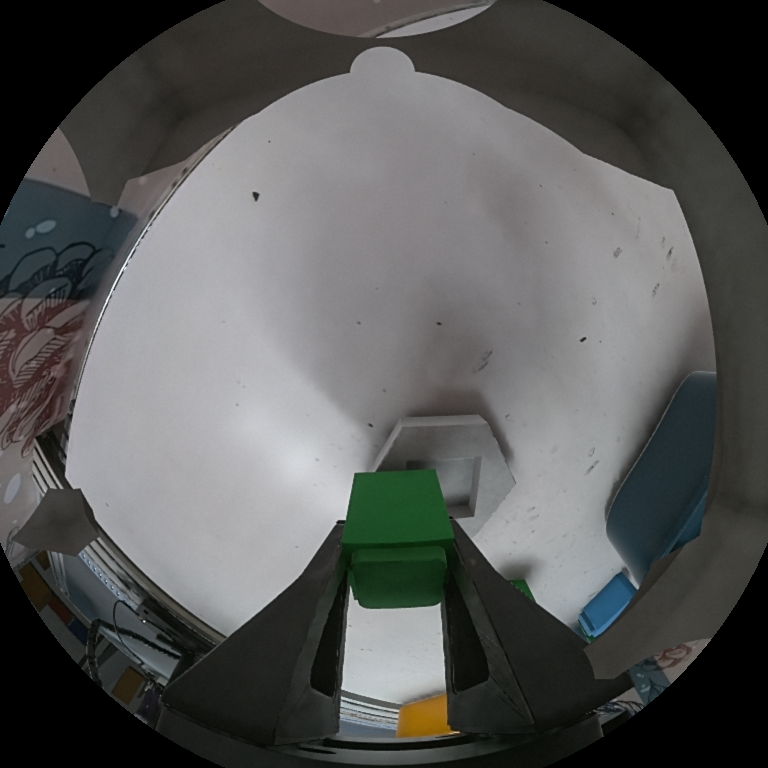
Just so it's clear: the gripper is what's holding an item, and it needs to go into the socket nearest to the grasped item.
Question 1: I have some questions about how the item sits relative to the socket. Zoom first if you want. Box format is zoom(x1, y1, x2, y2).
zoom(270, 380, 560, 670)
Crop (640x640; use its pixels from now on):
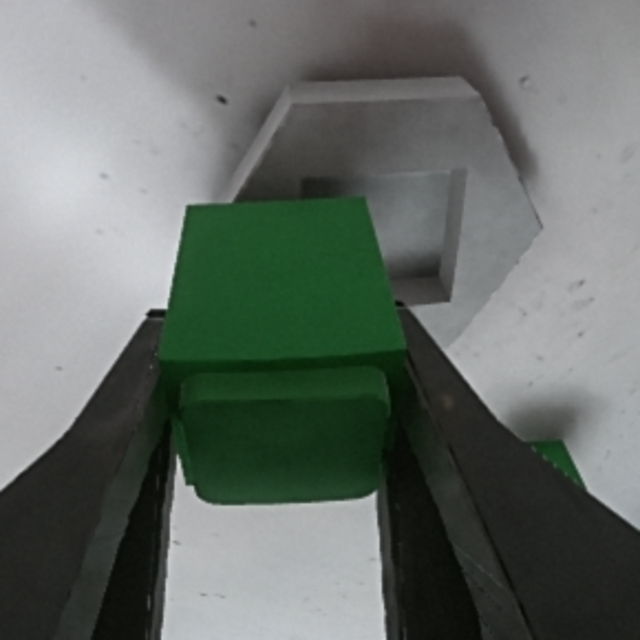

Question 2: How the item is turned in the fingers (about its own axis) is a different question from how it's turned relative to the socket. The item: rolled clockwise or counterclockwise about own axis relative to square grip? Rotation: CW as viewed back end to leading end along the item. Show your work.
Across its leading end, its midline runs from (194, 272) to (362, 265)
Square in the fingers, that would run from (194, 270) to (362, 268)
So it's rolled about 2° counterclockwise
Answer: counterclockwise

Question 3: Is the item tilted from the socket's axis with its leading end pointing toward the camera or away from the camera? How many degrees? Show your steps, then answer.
If it were straight, the item would be seen about 35° from end-on
It's seen about 39° from end-on
Its back end leans 39 - 35 = 4° away from the camera, so its leading end points toward the camera
Answer: toward, 4°

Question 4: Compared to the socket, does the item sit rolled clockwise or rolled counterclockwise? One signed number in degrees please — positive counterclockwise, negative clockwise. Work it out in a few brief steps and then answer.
Across its leading end, its midline runs from (194, 272) to (362, 265)
Matched to the socket, that would run from (194, 271) to (362, 267)
So it's rolled about 1° counterclockwise
Answer: 1

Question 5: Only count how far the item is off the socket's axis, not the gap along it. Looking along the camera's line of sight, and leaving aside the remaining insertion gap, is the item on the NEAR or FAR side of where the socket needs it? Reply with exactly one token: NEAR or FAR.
NEAR

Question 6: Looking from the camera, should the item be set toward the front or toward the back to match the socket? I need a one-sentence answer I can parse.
It should be set toward the back.

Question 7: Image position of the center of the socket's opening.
(381, 245)

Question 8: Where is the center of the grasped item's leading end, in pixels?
(278, 270)

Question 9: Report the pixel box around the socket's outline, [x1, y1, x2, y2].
[299, 168, 467, 313]

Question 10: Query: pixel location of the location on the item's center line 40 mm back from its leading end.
(285, 441)

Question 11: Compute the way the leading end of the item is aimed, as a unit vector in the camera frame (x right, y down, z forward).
[0.01, -0.26, 0.97]

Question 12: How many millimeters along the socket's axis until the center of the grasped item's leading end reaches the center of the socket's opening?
9.1 mm

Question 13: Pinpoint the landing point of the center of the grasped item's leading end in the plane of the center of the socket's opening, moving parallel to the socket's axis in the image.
(277, 245)

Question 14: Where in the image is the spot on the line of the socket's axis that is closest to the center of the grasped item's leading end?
(389, 270)
